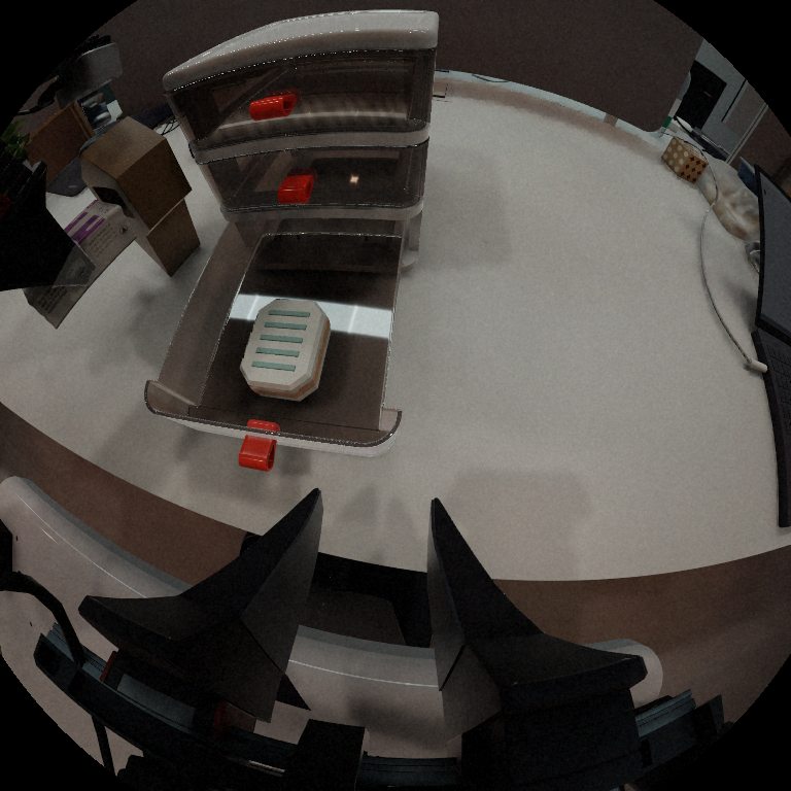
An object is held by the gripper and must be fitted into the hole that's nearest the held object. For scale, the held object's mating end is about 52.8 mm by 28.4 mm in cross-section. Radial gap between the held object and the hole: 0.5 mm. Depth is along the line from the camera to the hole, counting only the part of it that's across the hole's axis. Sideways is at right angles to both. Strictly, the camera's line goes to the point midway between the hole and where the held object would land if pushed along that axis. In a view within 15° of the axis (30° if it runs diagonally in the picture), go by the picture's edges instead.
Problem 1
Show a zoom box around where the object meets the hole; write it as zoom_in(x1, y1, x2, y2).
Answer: zoom_in(20, 110, 240, 330)
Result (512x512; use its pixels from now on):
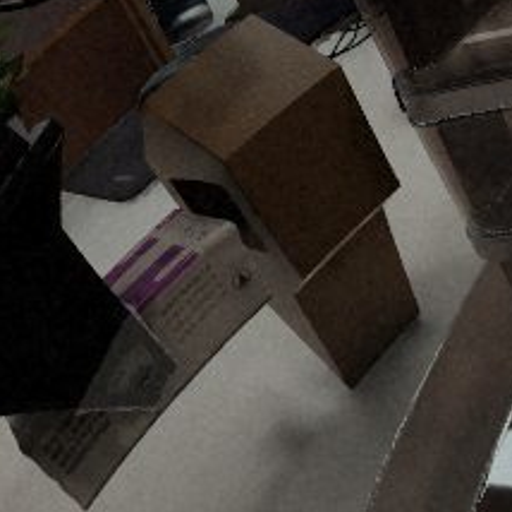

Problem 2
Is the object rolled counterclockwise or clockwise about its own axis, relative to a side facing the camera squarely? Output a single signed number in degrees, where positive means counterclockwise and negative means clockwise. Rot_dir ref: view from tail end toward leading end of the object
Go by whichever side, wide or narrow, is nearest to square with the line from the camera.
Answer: -20

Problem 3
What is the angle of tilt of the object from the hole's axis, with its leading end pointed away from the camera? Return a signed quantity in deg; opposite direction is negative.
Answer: 2

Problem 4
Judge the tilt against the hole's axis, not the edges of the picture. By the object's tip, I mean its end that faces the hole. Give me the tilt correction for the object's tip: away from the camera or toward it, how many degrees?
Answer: Toward the camera, 2°

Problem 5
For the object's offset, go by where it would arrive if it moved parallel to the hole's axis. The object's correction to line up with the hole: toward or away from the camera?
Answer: Away

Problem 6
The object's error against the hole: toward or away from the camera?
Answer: Toward

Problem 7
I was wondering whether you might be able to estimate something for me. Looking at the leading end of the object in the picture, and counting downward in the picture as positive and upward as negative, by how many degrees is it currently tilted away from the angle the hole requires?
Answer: +5°

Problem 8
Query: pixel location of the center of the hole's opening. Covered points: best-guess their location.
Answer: [214, 213]

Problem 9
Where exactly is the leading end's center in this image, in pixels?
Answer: [222, 246]

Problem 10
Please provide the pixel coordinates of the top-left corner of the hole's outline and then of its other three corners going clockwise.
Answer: [166, 177], [221, 183], [271, 255], [210, 237]

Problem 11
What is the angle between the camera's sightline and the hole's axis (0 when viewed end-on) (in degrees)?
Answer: 78

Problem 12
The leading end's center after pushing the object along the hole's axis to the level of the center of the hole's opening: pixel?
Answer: [242, 226]
